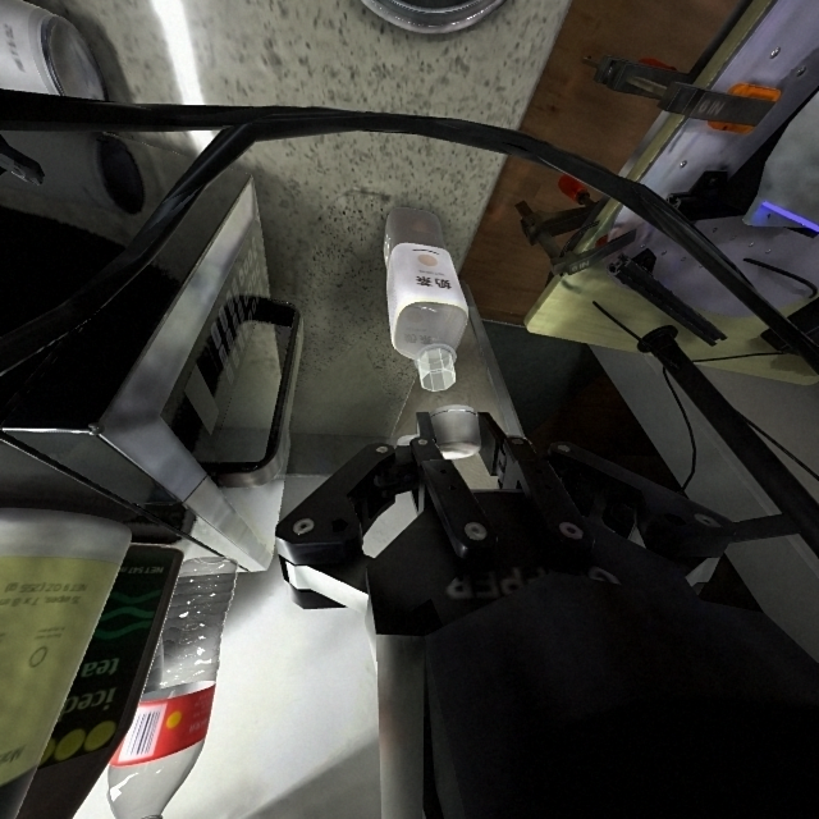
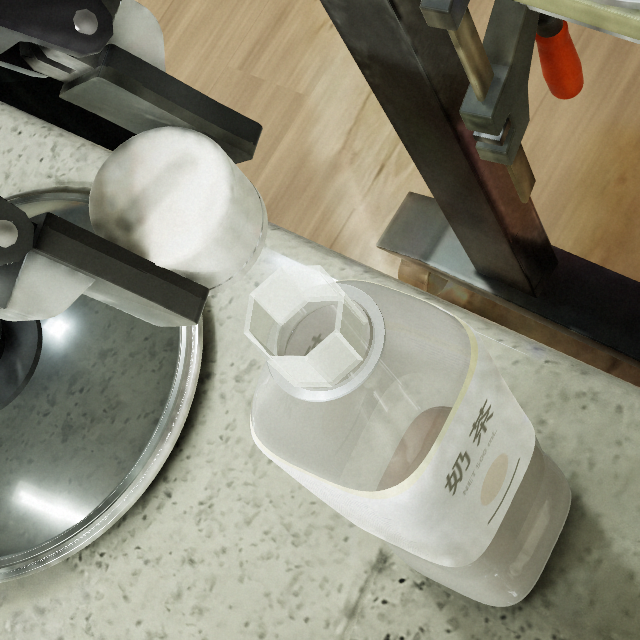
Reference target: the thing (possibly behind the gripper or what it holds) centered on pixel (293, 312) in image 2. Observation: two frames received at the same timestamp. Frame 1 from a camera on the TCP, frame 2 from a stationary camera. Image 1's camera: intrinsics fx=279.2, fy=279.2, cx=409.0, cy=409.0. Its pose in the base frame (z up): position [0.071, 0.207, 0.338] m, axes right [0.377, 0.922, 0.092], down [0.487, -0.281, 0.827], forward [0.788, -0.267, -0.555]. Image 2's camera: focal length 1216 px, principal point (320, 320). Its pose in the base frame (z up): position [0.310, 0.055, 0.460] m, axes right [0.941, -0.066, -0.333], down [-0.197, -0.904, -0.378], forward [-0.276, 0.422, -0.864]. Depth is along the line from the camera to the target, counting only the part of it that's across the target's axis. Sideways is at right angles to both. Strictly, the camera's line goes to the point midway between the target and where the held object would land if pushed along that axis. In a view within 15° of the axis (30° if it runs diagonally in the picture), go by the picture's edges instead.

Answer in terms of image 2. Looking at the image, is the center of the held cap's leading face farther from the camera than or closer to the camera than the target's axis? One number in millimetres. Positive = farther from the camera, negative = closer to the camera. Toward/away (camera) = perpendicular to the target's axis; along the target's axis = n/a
9
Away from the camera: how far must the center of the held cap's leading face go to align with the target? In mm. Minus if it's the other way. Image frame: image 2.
-9
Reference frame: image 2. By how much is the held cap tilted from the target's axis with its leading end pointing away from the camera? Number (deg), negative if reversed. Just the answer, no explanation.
9
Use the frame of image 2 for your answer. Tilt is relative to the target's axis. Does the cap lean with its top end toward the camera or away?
toward
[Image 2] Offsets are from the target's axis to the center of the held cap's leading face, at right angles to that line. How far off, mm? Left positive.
3 mm
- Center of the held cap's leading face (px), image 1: (451, 416)
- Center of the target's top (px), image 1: (438, 380)
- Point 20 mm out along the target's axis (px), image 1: (442, 403)
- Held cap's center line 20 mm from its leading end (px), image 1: (454, 447)
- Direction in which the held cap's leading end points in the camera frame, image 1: [-0.01, -0.90, 0.44]
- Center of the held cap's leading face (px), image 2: (198, 232)
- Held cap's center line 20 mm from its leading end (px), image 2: (165, 197)
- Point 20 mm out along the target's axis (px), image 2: (262, 277)
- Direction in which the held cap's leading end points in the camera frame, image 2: [0.23, 0.28, 0.93]
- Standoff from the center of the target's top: 36 mm
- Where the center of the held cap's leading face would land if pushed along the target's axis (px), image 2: (261, 298)
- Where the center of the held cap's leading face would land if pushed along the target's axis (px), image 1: (442, 371)
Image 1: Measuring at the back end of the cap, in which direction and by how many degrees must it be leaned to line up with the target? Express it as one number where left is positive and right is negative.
-6°
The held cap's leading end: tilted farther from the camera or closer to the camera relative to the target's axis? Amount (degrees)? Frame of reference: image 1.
Closer, 7°
